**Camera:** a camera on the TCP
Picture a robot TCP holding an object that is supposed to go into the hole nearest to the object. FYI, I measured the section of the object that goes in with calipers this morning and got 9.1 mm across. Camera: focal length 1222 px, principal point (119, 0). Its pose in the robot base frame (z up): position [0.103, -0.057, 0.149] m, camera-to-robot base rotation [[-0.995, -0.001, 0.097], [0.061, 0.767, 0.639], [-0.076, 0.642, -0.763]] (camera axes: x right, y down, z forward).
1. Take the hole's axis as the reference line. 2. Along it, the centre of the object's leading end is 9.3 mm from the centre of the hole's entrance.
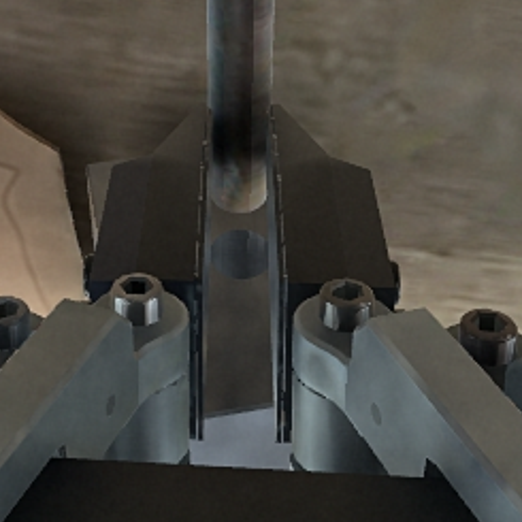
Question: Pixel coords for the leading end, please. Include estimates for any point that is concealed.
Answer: (238, 197)
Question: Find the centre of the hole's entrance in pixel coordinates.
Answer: (240, 253)
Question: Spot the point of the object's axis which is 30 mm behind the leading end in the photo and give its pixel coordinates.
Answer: (240, 44)
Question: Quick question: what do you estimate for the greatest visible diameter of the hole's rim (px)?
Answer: 62 px
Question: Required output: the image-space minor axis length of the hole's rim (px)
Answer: 49 px
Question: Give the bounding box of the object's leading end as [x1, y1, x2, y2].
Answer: [210, 177, 267, 218]
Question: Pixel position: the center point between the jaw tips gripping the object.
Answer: (239, 117)
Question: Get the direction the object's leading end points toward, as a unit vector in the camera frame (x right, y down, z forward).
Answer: [0.05, 0.82, 0.58]
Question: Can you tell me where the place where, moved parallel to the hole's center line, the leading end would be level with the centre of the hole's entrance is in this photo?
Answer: (238, 235)
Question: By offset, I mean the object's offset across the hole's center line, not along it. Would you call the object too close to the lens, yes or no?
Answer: No
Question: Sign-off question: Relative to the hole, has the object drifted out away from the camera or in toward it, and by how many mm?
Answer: Out away from the camera, 3.6 mm
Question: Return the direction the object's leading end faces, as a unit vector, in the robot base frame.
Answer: [0.01, 1.00, 0.08]
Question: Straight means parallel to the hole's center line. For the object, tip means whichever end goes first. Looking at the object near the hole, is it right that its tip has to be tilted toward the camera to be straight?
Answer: No
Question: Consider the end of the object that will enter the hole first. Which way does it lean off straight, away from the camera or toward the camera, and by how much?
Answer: Toward the camera, 5°
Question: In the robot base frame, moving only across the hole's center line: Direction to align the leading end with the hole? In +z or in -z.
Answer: +z
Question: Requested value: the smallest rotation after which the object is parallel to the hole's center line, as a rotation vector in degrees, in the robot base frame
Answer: [-5, 0, 0]
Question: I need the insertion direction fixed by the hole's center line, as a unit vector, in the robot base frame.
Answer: [0.01, 1.00, 0.00]
